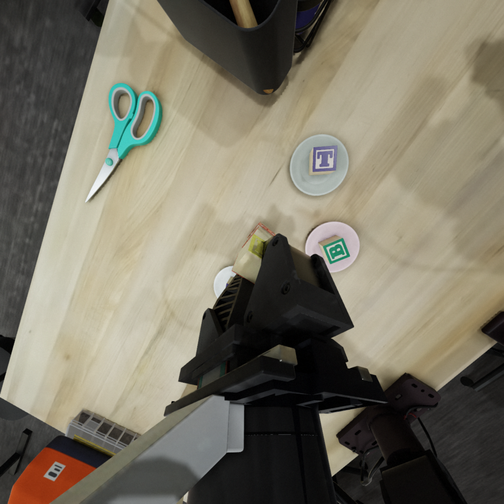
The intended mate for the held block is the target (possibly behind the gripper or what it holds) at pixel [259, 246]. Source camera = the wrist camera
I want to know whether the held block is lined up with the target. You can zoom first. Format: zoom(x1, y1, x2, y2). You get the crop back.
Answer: zoom(220, 200, 320, 300)
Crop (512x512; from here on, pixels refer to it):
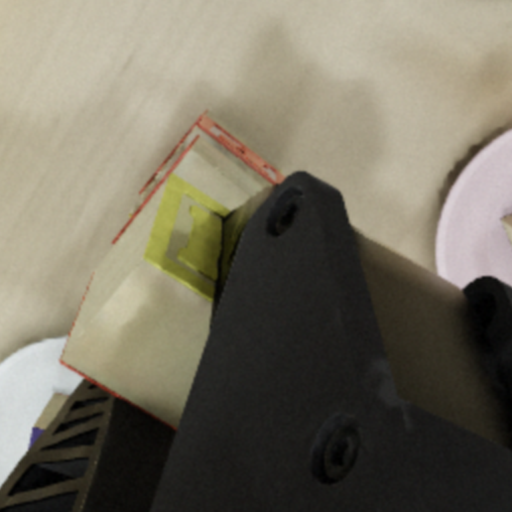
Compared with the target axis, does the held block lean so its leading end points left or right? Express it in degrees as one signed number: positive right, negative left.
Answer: 4
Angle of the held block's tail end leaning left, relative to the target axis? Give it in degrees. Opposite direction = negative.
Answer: 4
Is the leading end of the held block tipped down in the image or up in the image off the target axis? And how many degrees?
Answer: up, 21°
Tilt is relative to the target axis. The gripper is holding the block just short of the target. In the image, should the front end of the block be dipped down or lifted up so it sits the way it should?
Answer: down
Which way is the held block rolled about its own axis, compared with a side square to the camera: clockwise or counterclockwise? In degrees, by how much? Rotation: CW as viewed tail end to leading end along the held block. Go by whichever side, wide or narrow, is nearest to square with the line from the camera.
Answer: clockwise, 22°
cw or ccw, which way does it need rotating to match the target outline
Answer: cw
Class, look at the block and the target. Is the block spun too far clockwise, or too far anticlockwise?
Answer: anticlockwise
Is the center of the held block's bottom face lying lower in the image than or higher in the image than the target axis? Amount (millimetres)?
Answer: 0.0 mm
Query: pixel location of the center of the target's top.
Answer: (200, 237)
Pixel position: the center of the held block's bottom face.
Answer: (190, 262)
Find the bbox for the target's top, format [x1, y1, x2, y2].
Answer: [109, 144, 293, 325]
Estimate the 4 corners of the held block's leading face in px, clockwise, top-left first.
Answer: (171, 171), (293, 251), (207, 342), (93, 272)
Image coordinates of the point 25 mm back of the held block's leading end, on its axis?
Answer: (171, 340)
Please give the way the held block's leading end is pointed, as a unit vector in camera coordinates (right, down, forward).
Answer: [0.16, -0.56, 0.81]
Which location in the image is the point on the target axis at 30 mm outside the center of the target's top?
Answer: (189, 267)
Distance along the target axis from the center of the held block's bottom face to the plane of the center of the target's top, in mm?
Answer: Hard to tell when looking along the axis: about 15 to 37 mm. A look from the side would settle it.
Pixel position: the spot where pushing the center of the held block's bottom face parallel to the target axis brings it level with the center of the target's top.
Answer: (199, 237)
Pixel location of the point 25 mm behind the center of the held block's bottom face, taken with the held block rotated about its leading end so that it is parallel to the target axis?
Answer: (179, 294)
